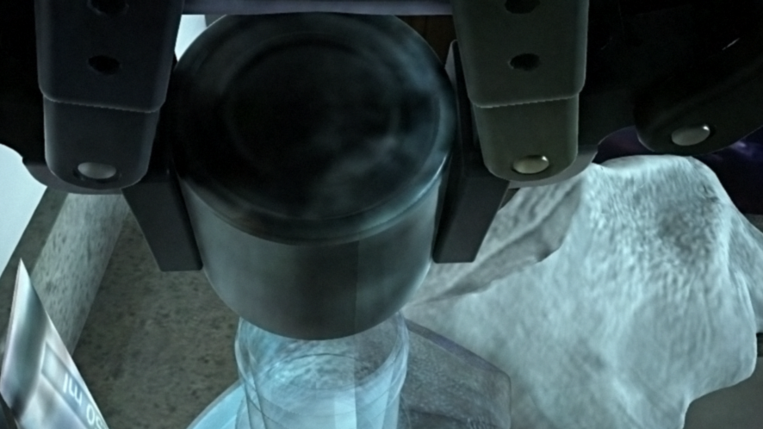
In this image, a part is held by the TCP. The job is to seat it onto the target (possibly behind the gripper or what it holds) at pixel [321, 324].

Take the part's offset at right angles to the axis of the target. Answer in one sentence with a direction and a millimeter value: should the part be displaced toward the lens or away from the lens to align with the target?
It should be displaced 1 mm away from the lens.
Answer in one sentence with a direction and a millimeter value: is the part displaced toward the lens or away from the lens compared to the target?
It is displaced 1 mm toward the lens.
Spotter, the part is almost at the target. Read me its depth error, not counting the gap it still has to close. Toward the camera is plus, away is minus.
+1 mm
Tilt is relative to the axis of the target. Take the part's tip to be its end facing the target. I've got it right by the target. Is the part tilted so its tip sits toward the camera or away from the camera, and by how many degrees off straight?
Tip away from the camera, 18°
